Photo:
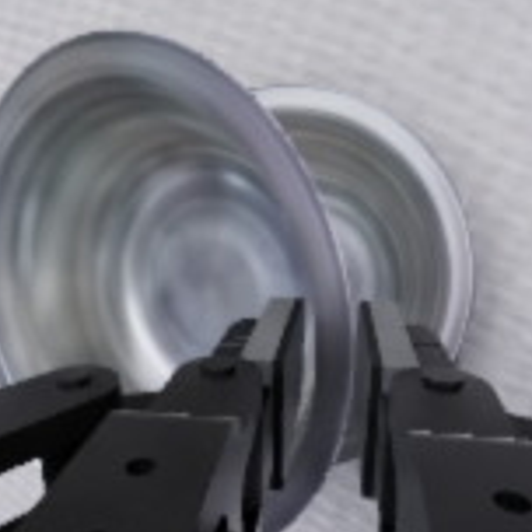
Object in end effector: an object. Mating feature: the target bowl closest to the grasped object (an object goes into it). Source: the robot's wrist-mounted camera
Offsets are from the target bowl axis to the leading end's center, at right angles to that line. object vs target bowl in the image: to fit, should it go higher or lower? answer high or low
high
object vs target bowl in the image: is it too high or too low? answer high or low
low
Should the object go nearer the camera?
Yes
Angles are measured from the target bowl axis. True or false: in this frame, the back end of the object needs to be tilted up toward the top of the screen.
True
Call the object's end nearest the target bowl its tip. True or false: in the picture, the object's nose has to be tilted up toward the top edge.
False
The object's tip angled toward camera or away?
toward
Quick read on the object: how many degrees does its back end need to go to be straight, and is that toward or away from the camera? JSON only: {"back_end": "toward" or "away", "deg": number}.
{"back_end": "toward", "deg": 16}
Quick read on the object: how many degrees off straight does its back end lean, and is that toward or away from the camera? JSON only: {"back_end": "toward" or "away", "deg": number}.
{"back_end": "away", "deg": 16}
